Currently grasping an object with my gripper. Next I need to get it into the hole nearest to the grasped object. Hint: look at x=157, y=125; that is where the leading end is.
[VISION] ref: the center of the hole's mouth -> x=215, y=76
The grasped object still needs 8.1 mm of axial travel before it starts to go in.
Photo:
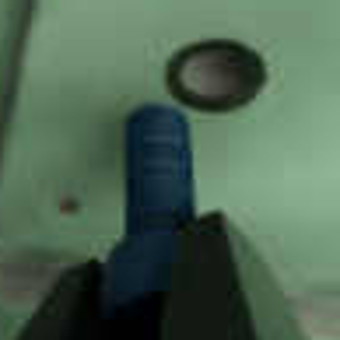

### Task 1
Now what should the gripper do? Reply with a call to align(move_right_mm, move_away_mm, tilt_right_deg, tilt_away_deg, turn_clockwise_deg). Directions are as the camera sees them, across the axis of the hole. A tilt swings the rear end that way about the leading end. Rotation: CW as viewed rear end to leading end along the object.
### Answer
align(7.6, 0.3, 0, -1, 0)

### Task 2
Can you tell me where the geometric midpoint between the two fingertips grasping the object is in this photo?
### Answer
x=166, y=251

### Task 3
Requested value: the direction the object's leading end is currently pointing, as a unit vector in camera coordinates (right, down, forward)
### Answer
[-0.02, -0.69, 0.72]

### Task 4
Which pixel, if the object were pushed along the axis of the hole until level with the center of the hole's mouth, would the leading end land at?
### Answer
x=155, y=79
